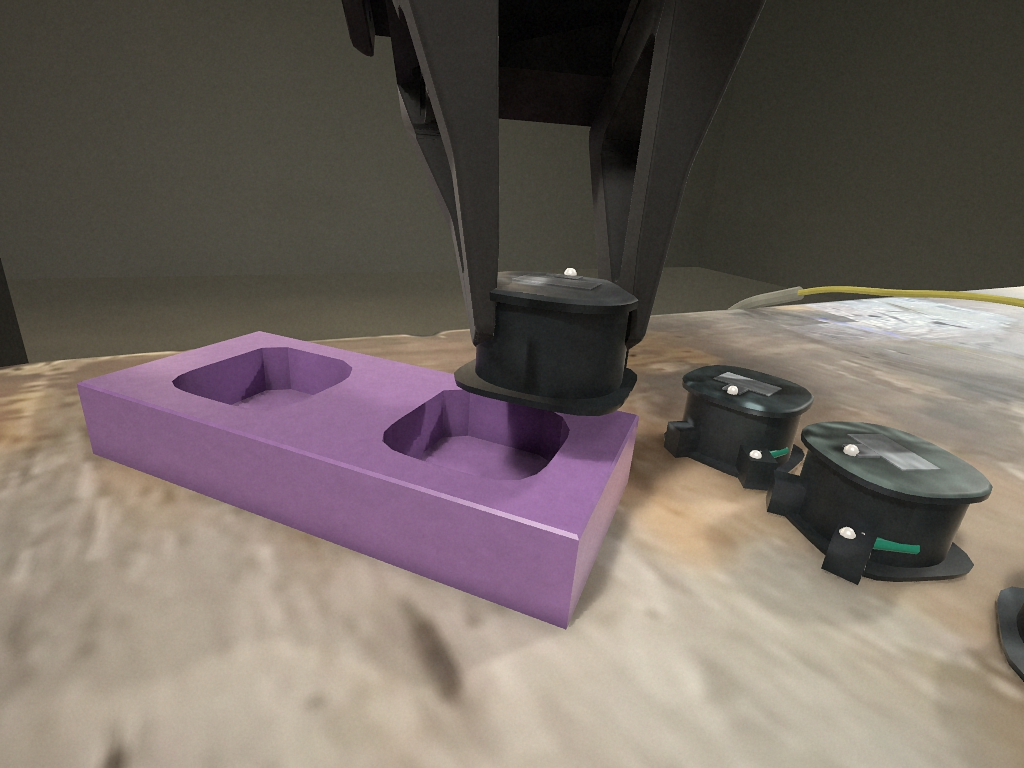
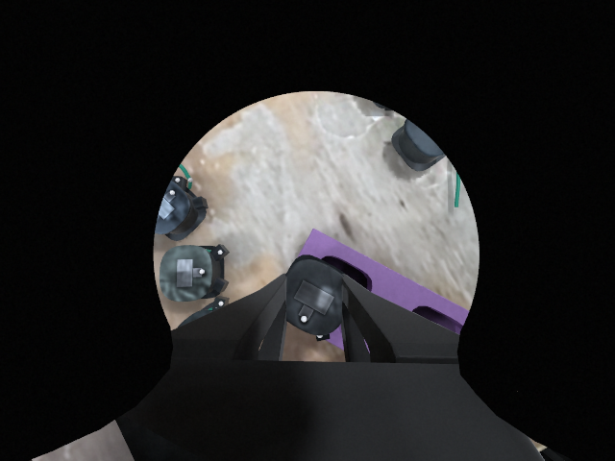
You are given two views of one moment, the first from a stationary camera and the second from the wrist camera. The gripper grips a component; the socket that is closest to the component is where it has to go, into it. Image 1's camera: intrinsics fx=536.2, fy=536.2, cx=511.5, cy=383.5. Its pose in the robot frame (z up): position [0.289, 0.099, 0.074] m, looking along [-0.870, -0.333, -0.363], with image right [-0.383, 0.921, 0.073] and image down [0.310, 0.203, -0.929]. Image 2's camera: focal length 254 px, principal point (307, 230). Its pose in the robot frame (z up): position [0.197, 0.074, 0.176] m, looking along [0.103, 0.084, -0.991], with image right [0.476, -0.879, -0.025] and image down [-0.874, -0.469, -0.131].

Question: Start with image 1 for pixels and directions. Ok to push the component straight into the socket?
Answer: Not yet. Tilt the component's tail end 2° nearer to the camera, pivoting on its leading end. Move the component 14 mm to the left and 1 mm nearer to the camera. Then push it straight in.
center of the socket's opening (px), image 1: (483, 428)
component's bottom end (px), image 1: (550, 378)
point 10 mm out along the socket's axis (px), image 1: (485, 387)
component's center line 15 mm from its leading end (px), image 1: (556, 311)
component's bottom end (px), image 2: (312, 293)
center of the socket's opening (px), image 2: (336, 292)
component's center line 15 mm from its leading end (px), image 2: (312, 298)
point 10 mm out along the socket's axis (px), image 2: (337, 294)
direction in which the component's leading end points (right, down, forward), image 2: [0.03, 0.10, 1.00]
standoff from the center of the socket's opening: 13 mm
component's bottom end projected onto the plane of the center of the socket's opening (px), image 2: (312, 291)
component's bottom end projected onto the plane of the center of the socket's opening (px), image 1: (544, 430)
